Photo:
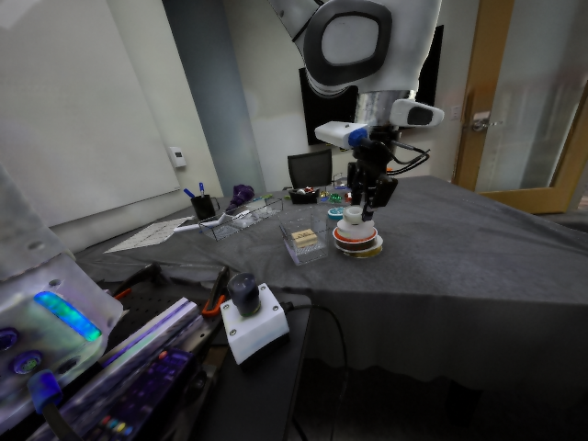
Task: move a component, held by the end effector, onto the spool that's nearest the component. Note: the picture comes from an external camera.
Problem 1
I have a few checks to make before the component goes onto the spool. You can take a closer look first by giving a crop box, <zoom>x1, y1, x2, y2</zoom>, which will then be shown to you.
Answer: <zoom>320, 170, 420, 270</zoom>
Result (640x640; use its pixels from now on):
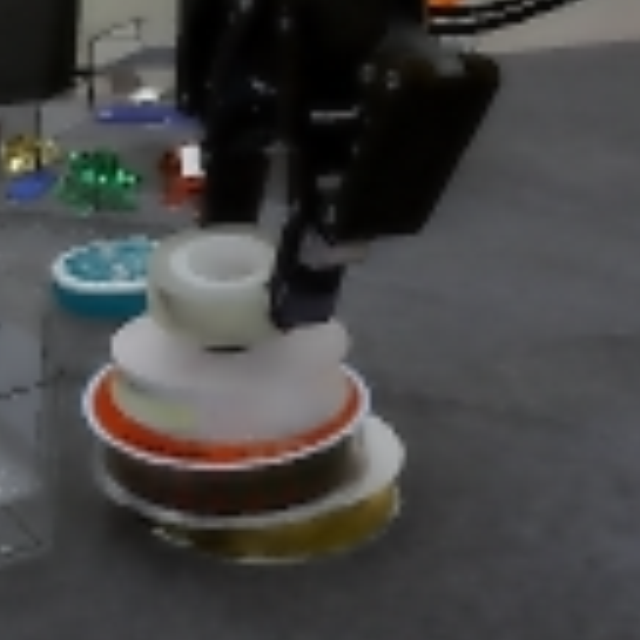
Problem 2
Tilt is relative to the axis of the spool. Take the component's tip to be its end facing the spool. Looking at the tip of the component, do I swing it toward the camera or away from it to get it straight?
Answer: Toward
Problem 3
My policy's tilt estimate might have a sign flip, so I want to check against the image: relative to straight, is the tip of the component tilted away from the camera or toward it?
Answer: The tip is tilted away from the camera.
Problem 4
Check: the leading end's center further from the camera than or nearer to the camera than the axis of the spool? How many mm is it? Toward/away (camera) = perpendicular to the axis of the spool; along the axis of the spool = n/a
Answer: Can't tell exactly from this view: probably between 14 mm nearer and 8 mm further. I'd look again from closer, or from another side.
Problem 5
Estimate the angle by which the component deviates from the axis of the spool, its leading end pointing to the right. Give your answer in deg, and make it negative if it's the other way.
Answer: -2
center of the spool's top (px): (226,340)
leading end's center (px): (224,304)
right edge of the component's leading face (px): (305,303)
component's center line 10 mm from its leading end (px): (225,281)
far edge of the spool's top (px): (224,298)
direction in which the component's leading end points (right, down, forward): [0.18, 0.82, 0.54]
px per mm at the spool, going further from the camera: 1.1
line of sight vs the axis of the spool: 66°
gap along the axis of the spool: 14 mm
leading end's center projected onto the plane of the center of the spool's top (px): (226,340)
